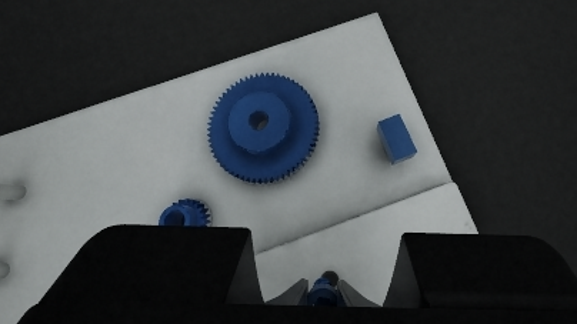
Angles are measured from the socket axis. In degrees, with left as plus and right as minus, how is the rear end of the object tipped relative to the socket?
-4°
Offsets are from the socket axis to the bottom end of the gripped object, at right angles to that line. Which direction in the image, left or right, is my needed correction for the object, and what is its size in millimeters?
Right, 2.1 mm
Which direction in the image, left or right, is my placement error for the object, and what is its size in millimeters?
Left, 2.1 mm
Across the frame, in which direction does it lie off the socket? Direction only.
left
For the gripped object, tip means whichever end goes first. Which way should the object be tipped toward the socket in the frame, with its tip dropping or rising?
dropping
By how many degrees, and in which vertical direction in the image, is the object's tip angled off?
4° up
